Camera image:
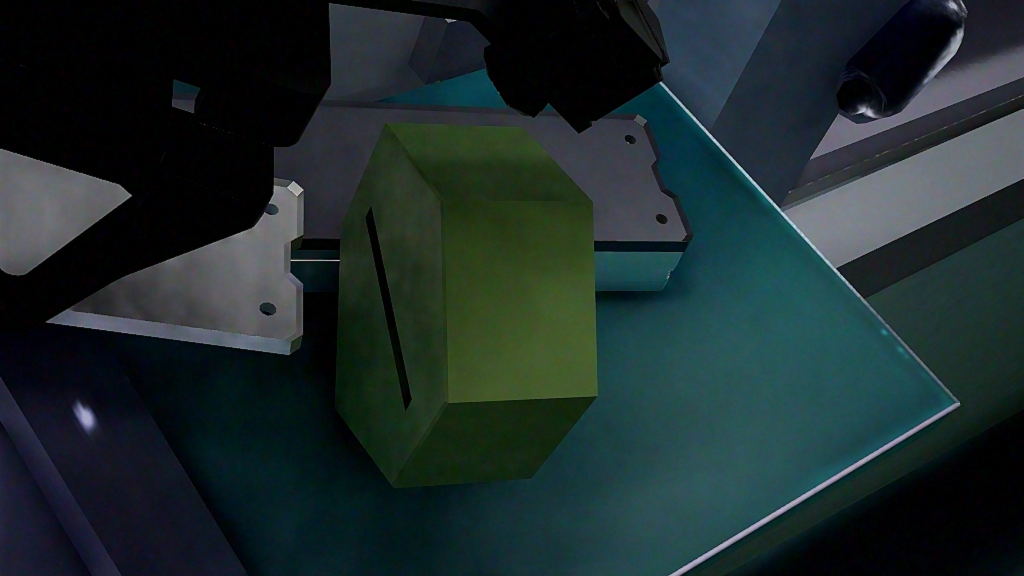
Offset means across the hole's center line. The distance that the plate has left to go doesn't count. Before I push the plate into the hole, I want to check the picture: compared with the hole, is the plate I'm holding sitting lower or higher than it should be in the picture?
higher
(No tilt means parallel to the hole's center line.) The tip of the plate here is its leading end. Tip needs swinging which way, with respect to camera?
Away from the camera.
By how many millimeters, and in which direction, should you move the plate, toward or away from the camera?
11.0 mm toward the camera
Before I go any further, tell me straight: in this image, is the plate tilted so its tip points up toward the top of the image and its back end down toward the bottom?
No
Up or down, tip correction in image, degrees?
Up 9°
